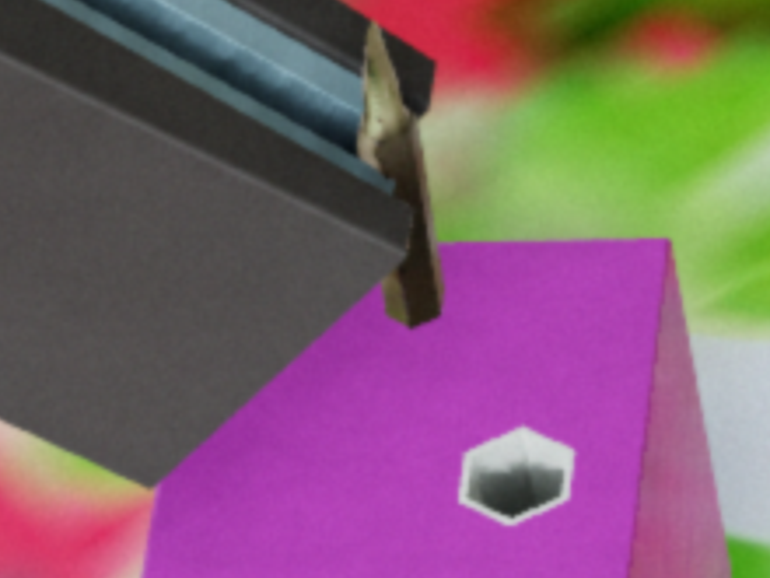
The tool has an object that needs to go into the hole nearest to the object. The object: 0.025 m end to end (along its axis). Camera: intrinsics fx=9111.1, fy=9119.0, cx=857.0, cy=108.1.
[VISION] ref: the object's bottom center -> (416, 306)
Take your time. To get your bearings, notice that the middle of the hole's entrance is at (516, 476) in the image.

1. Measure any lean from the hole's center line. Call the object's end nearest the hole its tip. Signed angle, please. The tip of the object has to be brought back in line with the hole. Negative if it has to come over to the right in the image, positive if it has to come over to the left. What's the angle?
-2°
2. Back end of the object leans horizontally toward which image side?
Right
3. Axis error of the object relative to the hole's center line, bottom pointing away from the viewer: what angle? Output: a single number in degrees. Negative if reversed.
0
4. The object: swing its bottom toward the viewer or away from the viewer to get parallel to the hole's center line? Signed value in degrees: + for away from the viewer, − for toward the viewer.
0
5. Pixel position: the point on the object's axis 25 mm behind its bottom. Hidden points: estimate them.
(371, 35)
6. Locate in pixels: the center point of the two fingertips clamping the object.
(281, 271)
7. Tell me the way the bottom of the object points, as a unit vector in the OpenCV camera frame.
[0.08, 0.70, 0.71]
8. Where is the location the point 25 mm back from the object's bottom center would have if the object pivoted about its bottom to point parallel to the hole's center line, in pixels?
(359, 39)
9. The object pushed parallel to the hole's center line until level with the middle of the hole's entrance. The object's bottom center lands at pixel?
(453, 481)
